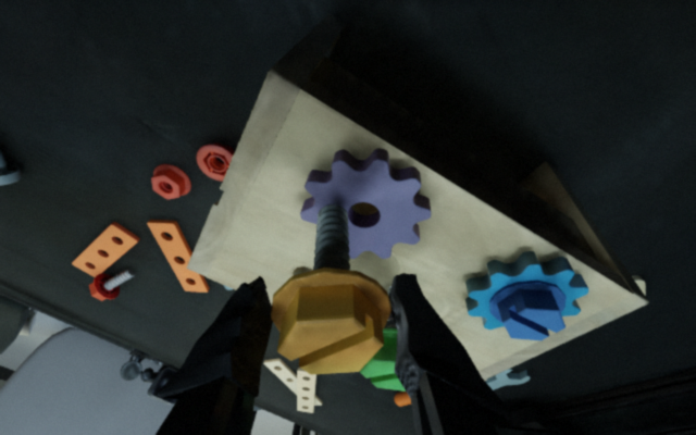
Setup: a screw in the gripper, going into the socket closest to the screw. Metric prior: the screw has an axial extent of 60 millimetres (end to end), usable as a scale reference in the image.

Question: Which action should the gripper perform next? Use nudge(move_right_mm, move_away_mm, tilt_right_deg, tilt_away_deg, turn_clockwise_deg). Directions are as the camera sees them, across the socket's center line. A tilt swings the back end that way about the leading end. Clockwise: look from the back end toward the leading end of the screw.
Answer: nudge(12.1, 2.3, -7, 4, 0)
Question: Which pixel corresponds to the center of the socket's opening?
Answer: [363, 215]
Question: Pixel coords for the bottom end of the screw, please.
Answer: [333, 213]
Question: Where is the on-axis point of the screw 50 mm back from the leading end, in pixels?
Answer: [332, 319]
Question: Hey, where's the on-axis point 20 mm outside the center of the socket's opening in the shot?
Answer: [360, 249]
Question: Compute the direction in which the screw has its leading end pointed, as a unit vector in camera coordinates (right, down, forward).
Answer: [-0.03, -0.60, 0.80]
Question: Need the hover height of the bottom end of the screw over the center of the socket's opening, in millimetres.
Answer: 4.9 mm
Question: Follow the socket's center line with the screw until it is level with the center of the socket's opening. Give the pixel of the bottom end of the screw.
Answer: [335, 206]
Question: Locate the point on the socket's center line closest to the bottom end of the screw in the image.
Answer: [363, 223]
